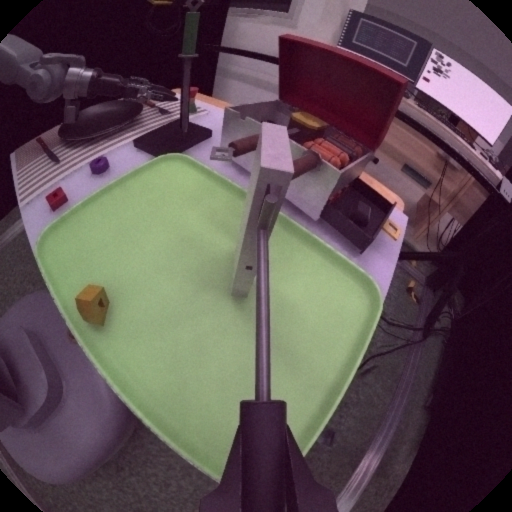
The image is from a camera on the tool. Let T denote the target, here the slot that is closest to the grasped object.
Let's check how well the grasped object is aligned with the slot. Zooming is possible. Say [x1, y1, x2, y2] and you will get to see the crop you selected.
[120, 70, 420, 370]
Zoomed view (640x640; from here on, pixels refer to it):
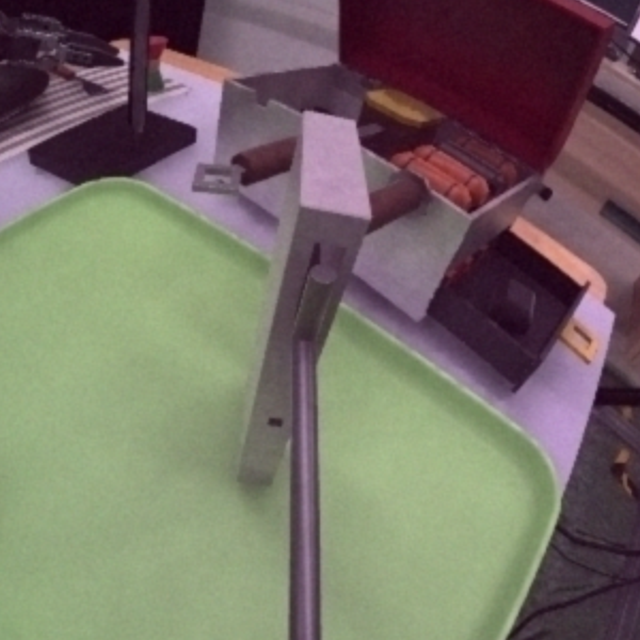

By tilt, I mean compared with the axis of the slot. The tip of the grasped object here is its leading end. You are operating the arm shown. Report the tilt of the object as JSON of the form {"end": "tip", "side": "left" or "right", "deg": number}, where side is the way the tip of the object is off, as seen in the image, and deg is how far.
{"end": "tip", "side": "left", "deg": 2}

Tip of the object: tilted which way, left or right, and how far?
2° to the left

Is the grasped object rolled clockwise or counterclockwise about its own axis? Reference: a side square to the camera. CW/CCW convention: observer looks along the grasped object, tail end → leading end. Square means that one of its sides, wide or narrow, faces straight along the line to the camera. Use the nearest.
Clockwise

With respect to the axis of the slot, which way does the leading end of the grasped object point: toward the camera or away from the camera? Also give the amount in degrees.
Toward, 3°

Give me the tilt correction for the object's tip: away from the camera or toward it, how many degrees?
Away from the camera, 3°

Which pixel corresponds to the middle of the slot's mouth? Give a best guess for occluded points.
[317, 287]

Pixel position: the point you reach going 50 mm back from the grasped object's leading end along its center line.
[315, 497]

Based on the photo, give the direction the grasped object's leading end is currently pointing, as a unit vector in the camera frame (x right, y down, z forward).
[0.01, -0.85, 0.53]

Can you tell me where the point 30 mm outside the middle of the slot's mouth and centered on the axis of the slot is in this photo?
[317, 382]

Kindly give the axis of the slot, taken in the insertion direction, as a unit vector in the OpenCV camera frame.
[0.04, -0.82, 0.57]

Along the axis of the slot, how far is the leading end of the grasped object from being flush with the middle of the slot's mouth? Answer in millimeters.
5.8 mm

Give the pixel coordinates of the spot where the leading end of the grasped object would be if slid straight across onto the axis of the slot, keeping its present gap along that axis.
[317, 303]

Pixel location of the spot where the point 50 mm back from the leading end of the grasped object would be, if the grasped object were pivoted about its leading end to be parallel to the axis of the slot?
[308, 493]

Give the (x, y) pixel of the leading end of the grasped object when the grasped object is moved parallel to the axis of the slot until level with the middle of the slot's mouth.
[311, 287]

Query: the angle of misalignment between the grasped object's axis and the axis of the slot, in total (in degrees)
3°
